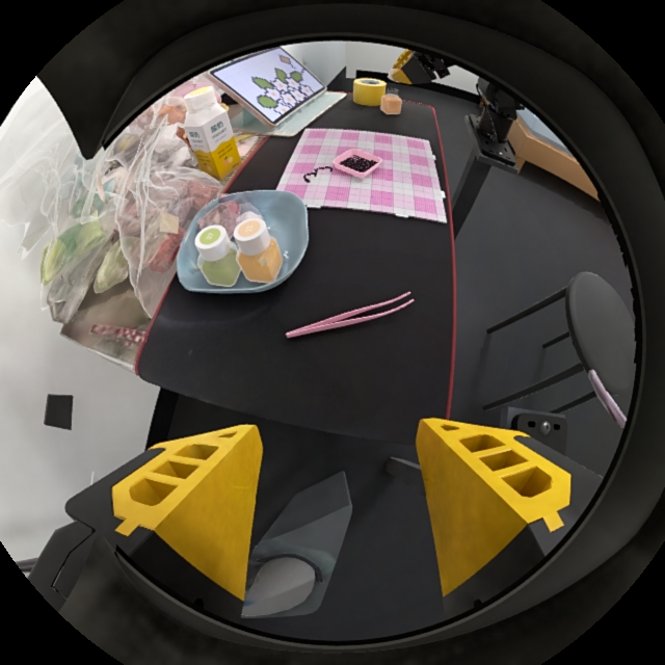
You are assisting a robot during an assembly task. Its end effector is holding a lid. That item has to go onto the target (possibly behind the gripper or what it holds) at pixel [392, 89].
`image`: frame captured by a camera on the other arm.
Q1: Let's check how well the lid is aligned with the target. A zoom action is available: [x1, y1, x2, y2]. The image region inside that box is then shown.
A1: [330, 30, 440, 140]
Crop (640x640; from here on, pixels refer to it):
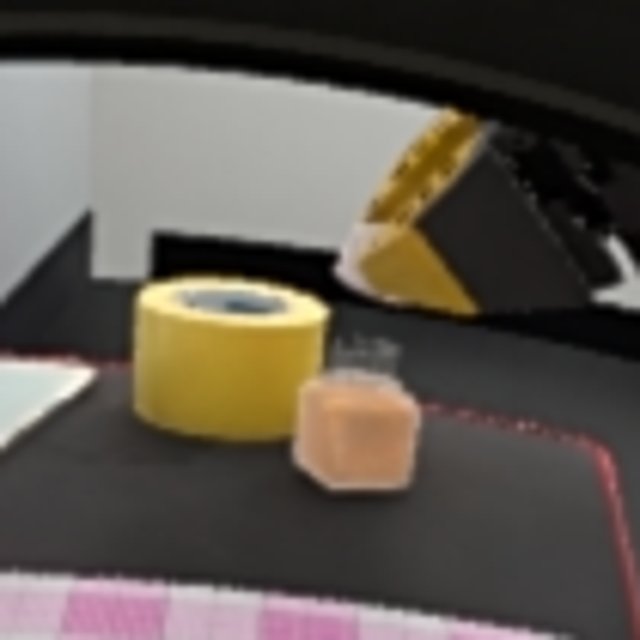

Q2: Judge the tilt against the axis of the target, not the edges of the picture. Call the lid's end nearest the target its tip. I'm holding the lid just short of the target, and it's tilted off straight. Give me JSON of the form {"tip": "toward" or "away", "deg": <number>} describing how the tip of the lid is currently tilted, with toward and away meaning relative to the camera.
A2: {"tip": "away", "deg": 8}

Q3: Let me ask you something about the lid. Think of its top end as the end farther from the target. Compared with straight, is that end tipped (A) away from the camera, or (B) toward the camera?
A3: B

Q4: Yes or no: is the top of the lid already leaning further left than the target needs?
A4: no

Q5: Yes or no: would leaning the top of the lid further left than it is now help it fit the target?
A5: yes

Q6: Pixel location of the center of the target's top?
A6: (365, 346)

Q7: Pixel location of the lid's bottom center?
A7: (378, 284)

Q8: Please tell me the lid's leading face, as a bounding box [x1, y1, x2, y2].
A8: [336, 264, 421, 304]

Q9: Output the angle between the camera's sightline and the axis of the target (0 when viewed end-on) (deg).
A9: 74°

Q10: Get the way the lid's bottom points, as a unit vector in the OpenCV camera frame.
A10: [-0.18, 0.20, 0.96]

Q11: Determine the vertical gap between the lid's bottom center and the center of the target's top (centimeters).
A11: 2.65 cm

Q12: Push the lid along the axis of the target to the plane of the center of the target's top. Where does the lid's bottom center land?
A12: (370, 352)
